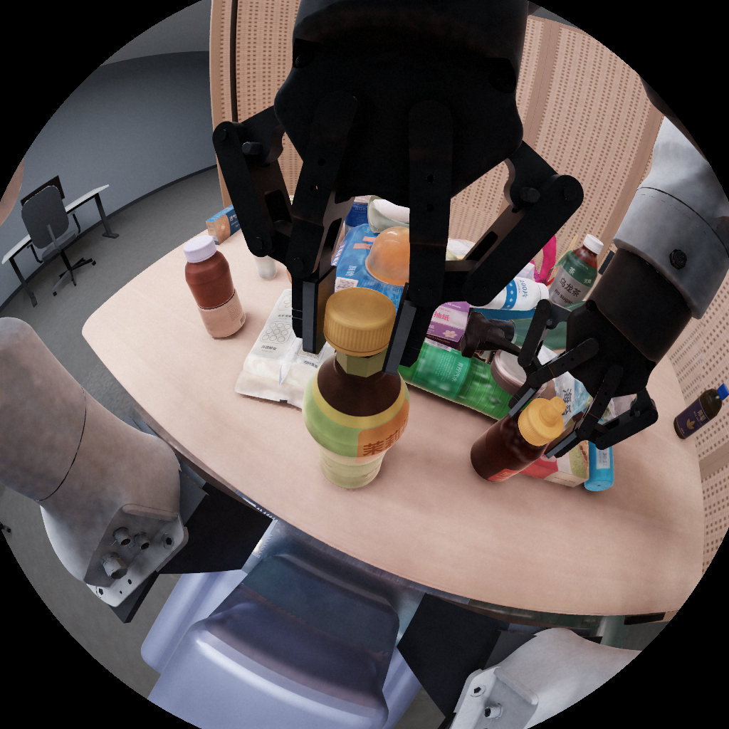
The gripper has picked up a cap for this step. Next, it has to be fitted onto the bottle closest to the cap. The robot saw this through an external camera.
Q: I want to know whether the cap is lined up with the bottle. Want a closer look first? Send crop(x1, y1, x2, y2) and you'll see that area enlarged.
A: crop(310, 290, 420, 400)
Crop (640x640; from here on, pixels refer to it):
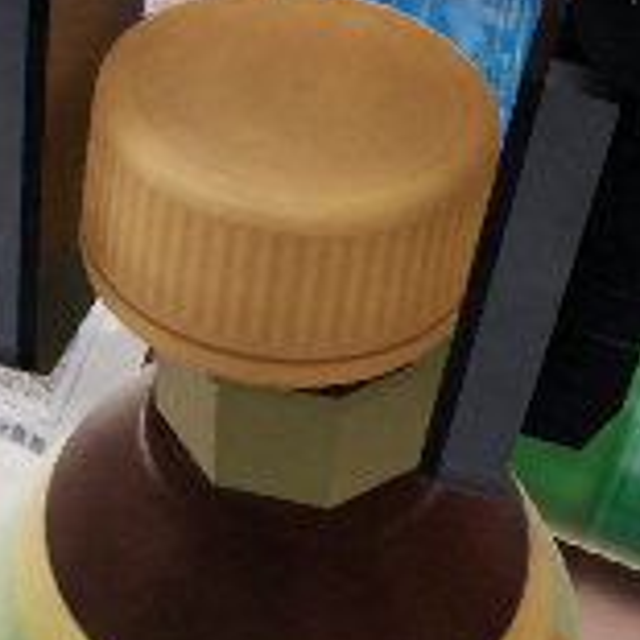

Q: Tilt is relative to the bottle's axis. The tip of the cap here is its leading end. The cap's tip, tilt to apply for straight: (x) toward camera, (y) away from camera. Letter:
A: y

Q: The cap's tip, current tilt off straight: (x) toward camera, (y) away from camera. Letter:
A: x

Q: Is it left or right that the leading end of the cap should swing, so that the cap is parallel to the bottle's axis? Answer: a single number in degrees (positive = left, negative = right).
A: -2

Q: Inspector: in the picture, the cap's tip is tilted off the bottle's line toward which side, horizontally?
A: Left

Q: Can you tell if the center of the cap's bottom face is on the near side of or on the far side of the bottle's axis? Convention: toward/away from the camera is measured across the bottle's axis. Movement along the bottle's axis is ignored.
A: Near side

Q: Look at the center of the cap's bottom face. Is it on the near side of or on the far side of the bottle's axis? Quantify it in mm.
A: Near side, 2.6 mm
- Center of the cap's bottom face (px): (278, 251)
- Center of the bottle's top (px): (310, 292)
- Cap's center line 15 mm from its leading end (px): (298, 101)
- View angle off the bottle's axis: 44°
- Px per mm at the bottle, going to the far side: 8.5
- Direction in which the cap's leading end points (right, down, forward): [-0.11, 0.67, 0.74]
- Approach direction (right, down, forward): [-0.07, 0.62, 0.78]
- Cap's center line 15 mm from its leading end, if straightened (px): (290, 108)
